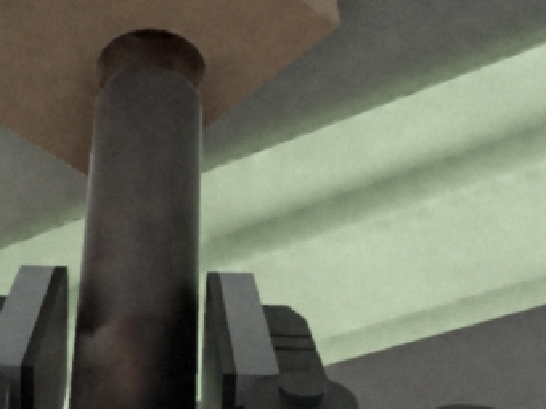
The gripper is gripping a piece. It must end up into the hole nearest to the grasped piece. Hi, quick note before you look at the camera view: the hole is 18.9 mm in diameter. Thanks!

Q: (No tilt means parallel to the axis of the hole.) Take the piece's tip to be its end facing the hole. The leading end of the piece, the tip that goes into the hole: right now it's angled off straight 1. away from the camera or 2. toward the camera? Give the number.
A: 2
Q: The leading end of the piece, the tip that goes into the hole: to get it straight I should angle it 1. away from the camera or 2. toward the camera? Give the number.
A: 1
